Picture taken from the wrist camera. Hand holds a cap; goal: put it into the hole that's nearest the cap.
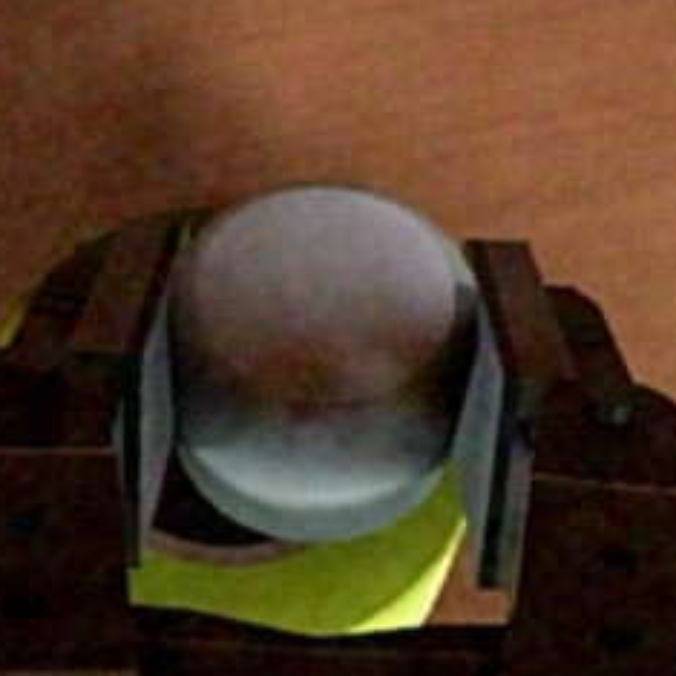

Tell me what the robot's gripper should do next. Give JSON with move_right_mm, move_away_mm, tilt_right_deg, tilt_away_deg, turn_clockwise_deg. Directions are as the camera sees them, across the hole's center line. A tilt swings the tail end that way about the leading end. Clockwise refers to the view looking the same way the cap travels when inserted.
{"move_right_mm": -9.5, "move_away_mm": 1.1, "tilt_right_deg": 0, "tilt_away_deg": -5, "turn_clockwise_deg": 0}
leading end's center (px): x=314, y=414
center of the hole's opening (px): x=227, y=415
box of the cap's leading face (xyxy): [171, 298, 454, 542]
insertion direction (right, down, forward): [-0.04, 0.65, 0.76]
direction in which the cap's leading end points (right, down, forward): [-0.04, 0.71, 0.70]
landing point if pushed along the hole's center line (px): x=312, y=428
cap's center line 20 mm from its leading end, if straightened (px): x=324, y=327
